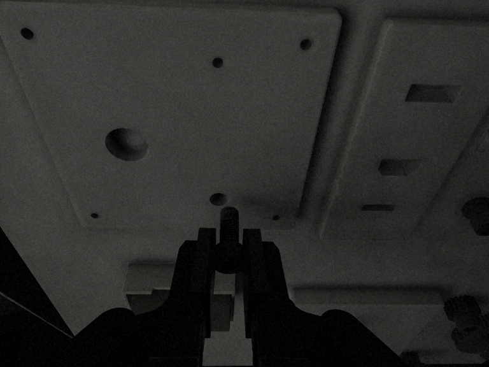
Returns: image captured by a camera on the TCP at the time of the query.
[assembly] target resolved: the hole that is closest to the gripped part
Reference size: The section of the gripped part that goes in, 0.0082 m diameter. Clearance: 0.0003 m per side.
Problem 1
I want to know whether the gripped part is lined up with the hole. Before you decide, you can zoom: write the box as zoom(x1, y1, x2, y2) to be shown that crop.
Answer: zoom(170, 150, 300, 280)
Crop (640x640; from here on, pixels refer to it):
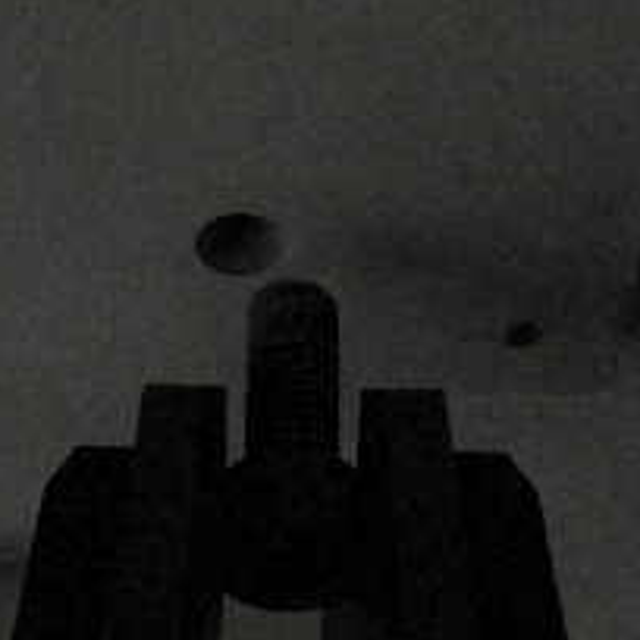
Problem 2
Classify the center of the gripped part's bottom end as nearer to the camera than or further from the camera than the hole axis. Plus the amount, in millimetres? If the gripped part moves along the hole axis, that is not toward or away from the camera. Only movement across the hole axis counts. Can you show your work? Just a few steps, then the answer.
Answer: Leading end at (293, 306), hole at (242, 246)
Gap along the axis ≈ 10.5 mm
Pushed straight in, it lands at (294, 223)
Its miss has a component of 24.3 px nearer to the camera
Scale that way ≈ 7.04 px/mm
Offset = 24.3 / 7.04 = 3.5 mm
Answer: Nearer, 3.5 mm
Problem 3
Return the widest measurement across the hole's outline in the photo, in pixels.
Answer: 91 px
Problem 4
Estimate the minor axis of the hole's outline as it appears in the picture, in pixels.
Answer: 62 px
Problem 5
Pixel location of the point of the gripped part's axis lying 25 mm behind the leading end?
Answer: (291, 538)
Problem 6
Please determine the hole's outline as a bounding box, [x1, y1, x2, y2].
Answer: [196, 215, 287, 276]
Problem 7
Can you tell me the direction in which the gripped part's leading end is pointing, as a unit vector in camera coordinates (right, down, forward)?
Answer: [-0.02, -0.71, 0.71]
